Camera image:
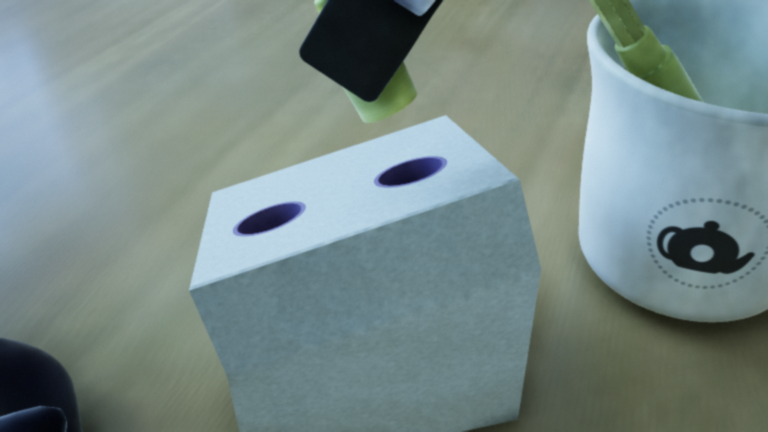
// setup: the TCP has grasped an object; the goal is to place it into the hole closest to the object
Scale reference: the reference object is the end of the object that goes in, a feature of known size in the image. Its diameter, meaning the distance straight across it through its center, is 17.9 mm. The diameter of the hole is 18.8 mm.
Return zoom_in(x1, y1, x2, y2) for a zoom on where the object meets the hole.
zoom_in(320, 40, 540, 260)
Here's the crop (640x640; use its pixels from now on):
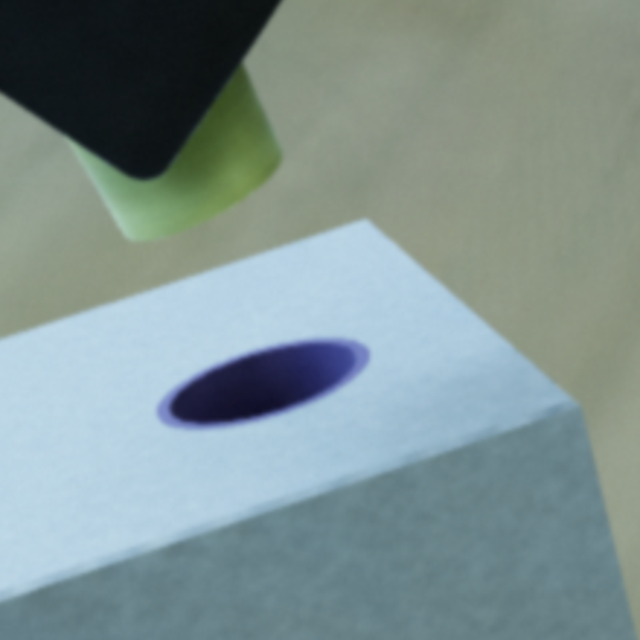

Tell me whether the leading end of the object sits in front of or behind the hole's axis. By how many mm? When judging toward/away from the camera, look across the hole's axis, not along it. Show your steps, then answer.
Leading end at (203, 193), hole at (262, 382)
Gap along the axis ≈ 22.1 mm
Pushed straight in, it lands at (271, 420)
Its miss has a component of 39.0 px toward the viewer
Scale that way ≈ 3.39 px/mm
Offset = 39.0 / 3.39 = 11.5 mm
So: 11.5 mm in front

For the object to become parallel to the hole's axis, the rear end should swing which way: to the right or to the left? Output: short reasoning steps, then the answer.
Leading end at (203, 193)
10 mm back along its center line: (152, 94)
If it were straight, that would be at (171, 84)
The difference has a component of 21.5 px to the left
At about 11.57 px/mm, that's 21.5 / 11.57 = 1.9 mm
Its rear end leans asin(1.9 / 10) = 11° that way, so its leading end points to the right
So: Right

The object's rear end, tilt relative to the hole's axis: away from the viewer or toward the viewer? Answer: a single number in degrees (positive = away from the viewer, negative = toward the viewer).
-4
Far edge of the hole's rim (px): (254, 354)
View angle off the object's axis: 74°
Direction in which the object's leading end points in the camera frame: [0.45, 0.80, 0.40]
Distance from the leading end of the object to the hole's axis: 11.5 mm
